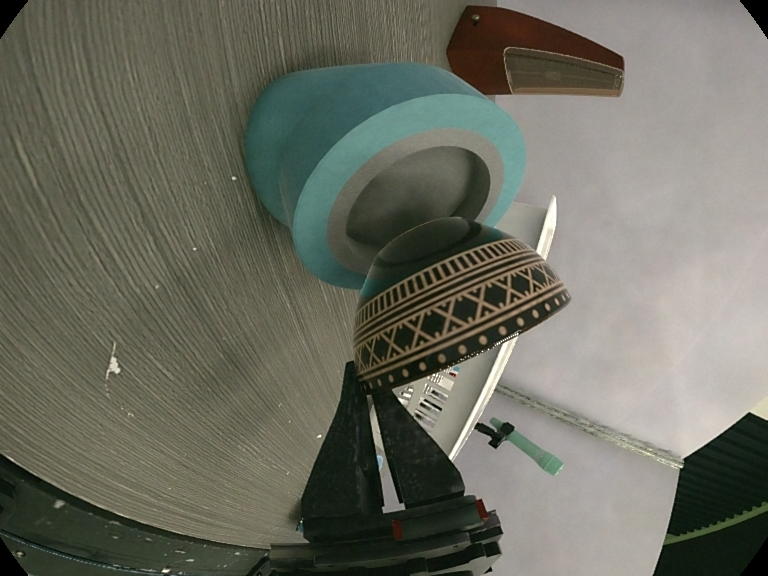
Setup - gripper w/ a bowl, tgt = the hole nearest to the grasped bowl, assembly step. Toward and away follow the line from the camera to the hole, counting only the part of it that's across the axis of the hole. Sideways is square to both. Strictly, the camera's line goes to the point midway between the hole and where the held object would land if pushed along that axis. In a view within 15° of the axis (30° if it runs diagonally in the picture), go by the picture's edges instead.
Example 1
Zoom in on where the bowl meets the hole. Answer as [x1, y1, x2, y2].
[250, 20, 640, 410]
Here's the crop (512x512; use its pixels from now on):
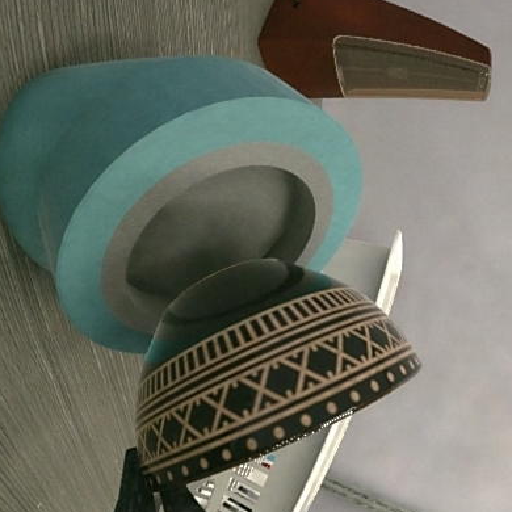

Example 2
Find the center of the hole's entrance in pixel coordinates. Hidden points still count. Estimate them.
(227, 254)

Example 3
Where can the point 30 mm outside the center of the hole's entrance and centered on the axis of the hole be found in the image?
(264, 312)

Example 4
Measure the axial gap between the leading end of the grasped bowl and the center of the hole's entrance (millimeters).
8

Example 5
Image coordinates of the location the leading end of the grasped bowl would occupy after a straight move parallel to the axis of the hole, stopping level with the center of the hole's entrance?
(215, 278)

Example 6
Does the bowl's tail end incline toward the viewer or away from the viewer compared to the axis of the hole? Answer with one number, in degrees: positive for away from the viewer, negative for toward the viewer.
14

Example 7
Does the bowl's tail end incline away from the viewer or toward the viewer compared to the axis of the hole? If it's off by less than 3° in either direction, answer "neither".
away

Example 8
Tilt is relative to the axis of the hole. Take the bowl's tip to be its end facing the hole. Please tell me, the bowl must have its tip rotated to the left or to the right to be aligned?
To the left.

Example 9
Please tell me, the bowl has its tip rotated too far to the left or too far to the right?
Too far to the right.

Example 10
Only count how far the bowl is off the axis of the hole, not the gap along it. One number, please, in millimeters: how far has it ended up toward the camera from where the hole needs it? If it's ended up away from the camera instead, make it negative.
-10 mm
